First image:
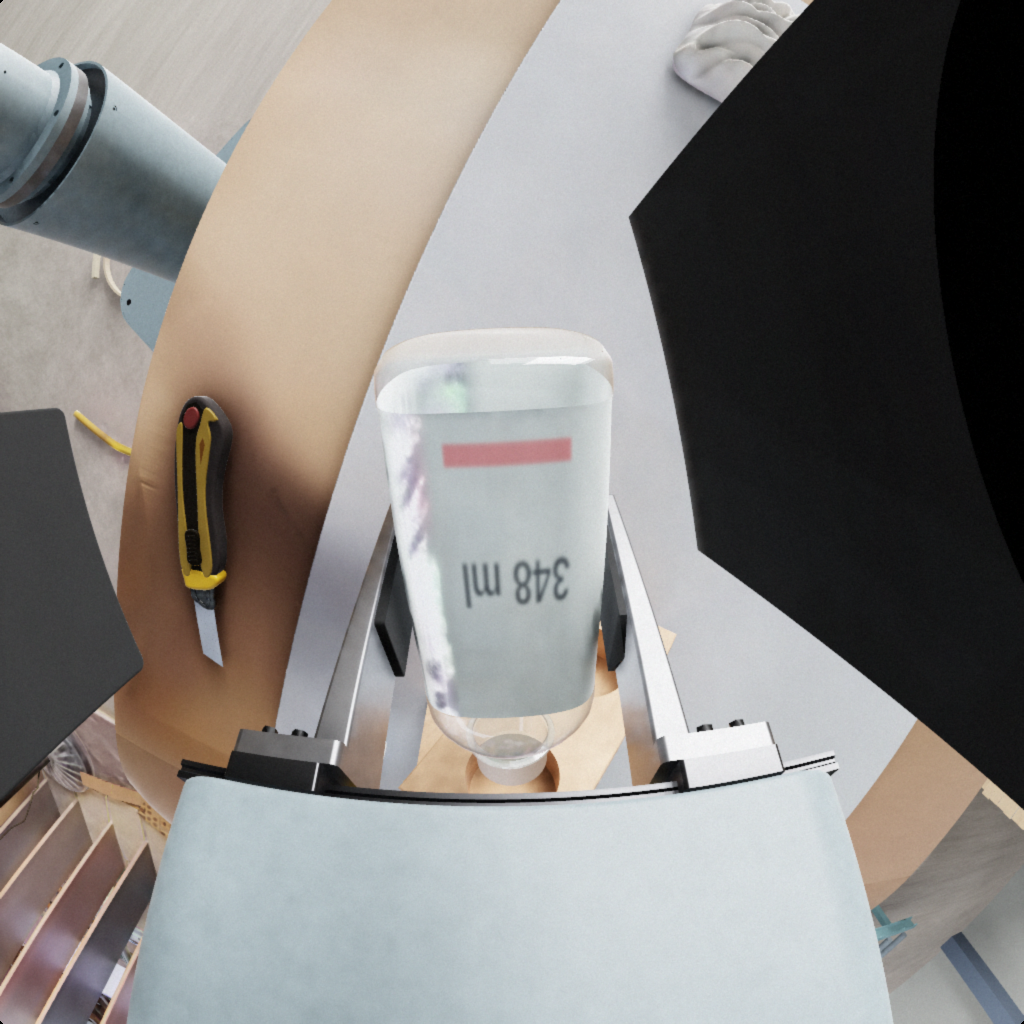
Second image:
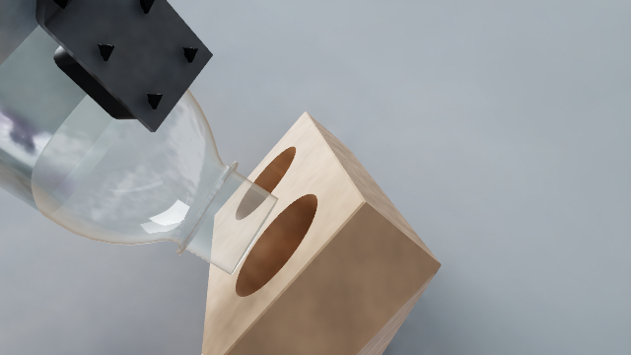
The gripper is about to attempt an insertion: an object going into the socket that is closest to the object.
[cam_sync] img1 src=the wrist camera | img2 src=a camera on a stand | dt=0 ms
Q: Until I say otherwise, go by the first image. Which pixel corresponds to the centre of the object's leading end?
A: x=511, y=757
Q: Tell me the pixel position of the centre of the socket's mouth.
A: x=512, y=775
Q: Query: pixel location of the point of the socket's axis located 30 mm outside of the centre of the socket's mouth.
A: x=511, y=754
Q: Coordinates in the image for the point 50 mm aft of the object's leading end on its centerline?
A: x=507, y=688
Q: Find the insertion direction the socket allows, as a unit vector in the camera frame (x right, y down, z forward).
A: [0.01, 0.74, 0.67]
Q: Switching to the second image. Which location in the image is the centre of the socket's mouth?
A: x=275, y=243
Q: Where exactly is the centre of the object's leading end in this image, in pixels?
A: x=255, y=236
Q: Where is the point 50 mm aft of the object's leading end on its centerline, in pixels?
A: x=137, y=164
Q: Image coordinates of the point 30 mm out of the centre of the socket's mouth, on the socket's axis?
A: x=209, y=192
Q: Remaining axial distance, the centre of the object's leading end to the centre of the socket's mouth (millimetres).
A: 6 mm
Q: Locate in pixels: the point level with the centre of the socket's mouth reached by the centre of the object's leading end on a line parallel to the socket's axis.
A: x=266, y=245
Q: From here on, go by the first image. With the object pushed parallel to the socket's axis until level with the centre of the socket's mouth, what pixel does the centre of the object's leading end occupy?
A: x=512, y=760
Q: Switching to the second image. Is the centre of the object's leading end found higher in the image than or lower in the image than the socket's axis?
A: Lower
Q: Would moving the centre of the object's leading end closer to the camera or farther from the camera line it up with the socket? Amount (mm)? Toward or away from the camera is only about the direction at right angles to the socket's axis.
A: Closer, 7 mm
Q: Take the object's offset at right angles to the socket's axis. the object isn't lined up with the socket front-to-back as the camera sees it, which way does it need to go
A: forward, toward the camera
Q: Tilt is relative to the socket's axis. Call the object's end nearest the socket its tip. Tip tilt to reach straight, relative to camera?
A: 13° away from the camera.
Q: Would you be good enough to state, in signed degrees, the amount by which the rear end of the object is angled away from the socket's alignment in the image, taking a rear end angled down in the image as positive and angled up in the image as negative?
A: +6°
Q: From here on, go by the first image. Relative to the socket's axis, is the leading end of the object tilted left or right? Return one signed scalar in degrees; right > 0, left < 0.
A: 1
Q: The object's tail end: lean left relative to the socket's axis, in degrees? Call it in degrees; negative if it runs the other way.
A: 1
